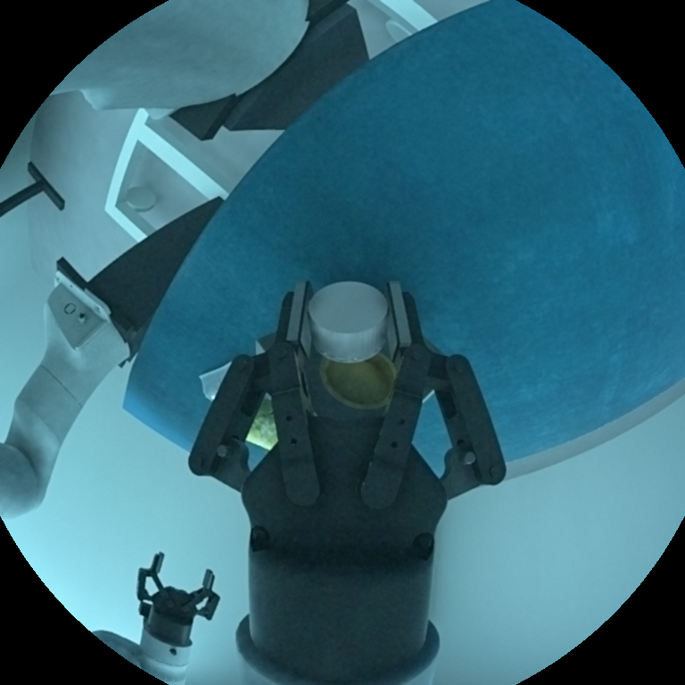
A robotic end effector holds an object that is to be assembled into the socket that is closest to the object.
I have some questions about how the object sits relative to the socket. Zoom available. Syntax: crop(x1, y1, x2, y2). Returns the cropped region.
crop(220, 260, 420, 460)
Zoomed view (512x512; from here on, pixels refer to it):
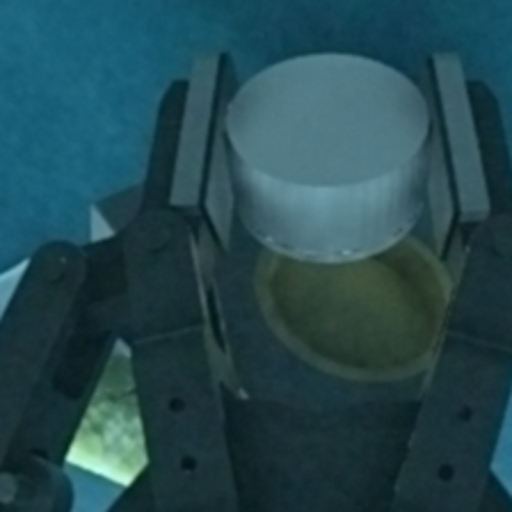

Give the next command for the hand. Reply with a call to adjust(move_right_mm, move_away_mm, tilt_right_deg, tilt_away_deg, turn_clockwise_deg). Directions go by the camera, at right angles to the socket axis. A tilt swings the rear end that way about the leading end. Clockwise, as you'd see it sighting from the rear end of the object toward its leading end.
adjust(15.1, 5.3, 13, 7, 0)

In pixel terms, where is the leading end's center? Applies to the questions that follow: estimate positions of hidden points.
(329, 187)

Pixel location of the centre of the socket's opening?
(359, 289)

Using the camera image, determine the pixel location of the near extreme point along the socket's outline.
(335, 362)

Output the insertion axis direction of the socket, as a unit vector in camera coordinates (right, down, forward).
[-0.21, 0.68, 0.70]

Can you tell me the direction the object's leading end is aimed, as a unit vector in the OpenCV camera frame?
[0.04, 0.66, 0.75]

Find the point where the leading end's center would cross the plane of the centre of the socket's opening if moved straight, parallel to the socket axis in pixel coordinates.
(298, 283)

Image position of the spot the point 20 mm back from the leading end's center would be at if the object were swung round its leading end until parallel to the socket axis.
(352, 115)
